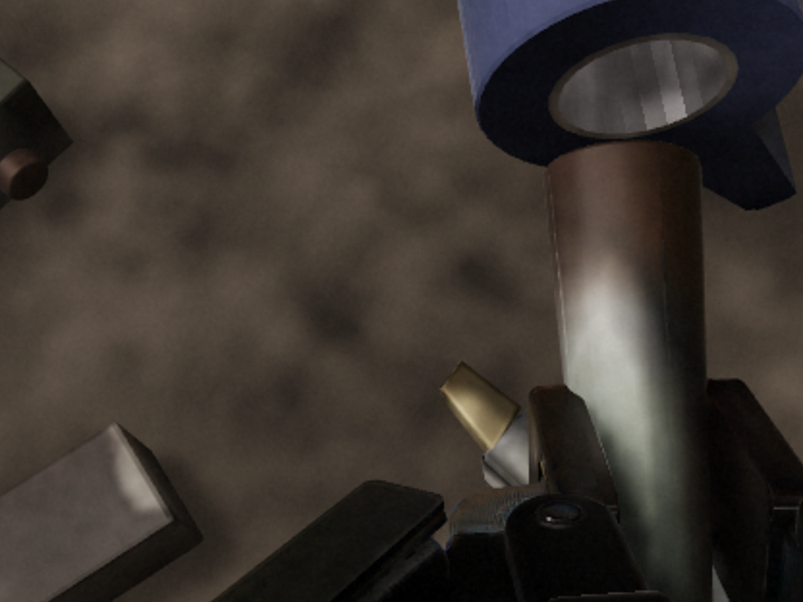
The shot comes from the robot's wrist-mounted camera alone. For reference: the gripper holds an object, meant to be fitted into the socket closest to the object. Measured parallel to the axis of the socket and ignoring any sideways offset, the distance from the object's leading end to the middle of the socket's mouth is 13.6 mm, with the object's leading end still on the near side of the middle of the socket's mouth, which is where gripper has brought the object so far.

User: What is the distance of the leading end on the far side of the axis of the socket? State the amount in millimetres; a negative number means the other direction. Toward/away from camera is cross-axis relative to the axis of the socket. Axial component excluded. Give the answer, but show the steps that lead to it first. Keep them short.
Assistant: Leading end at (620, 170), socket at (642, 89)
Gap along the axis ≈ 13.6 mm
Pushed straight in, it lands at (604, 88)
Its miss has a component of 10.2 px nearer to the camera
Scale that way ≈ 3.41 px/mm
Offset = 10.2 / 3.41 = 3.0 mm
Final answer: -3.0

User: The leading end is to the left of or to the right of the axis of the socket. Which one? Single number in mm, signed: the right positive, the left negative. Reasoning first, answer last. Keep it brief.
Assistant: Leading end at (620, 170), socket at (642, 89)
Gap along the axis ≈ 13.6 mm
Pushed straight in, it lands at (604, 88)
Its miss has a component of 37.1 px to the left
Scale that way ≈ 6.84 px/mm
Offset = 37.1 / 6.84 = 5.4 mm
Final answer: -5.4

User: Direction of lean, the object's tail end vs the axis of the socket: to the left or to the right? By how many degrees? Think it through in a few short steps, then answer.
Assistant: Leading end at (620, 170)
50 mm back along its center line: (643, 518)
If it were straight, that would be at (689, 508)
The difference has a component of 47.7 px to the left
At about 7.62 px/mm, that's 47.7 / 7.62 = 6.3 mm
Its tail end leans asin(6.3 / 50) = 7° that way, so its leading end points to the right
Final answer: left, 7°

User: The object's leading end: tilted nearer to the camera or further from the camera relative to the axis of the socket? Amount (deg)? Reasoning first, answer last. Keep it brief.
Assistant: If it were straight, the object would be seen about 64° from end-on
It's seen about 69° from end-on
Its tail end leans 69 - 64 = 5° further from the camera, so its leading end points nearer to the camera
Final answer: nearer, 5°
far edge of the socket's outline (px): (649, 129)
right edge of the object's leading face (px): (701, 161)
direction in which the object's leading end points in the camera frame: [-0.03, -0.97, 0.23]
